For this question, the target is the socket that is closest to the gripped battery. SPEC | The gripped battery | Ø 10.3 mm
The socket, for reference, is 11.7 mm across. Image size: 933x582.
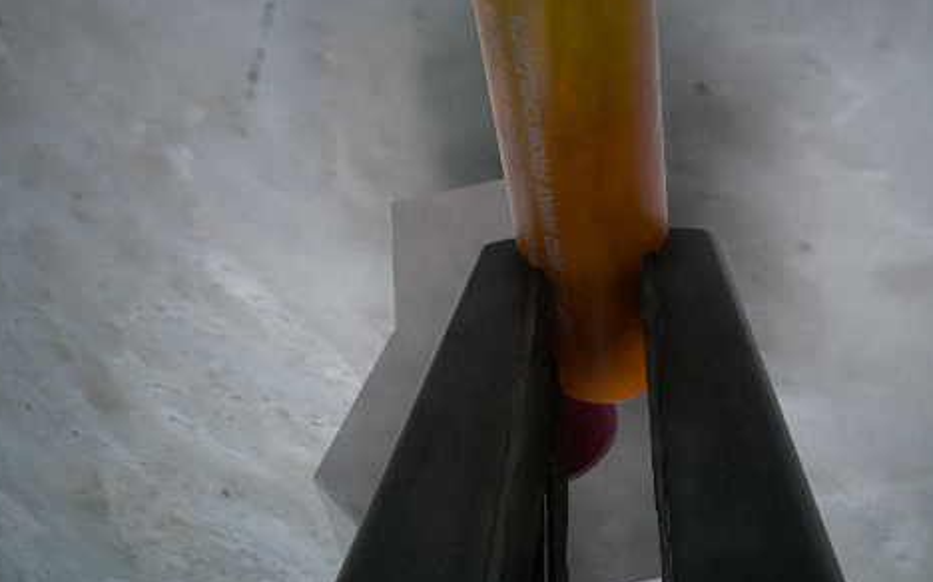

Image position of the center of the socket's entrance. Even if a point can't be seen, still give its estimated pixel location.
[541, 424]
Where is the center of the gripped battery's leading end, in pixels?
[607, 358]
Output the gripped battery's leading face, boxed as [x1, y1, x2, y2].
[541, 305, 673, 414]
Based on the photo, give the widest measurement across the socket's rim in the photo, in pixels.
140
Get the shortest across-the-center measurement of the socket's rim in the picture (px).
111
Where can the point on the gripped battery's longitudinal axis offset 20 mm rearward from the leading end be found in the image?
[585, 180]
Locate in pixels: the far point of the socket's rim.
[534, 371]
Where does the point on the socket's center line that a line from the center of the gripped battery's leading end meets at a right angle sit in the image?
[524, 330]
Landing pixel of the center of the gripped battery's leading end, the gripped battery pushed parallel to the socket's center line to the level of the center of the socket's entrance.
[619, 452]
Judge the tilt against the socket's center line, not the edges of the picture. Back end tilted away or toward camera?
toward
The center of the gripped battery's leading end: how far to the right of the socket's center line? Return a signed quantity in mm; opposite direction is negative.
5.9
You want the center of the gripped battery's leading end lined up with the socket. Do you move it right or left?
Left
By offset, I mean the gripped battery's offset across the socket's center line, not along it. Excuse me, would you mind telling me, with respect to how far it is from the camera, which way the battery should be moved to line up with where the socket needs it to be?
Farther from the camera
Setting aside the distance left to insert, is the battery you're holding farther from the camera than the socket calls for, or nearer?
Nearer
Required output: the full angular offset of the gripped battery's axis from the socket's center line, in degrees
5
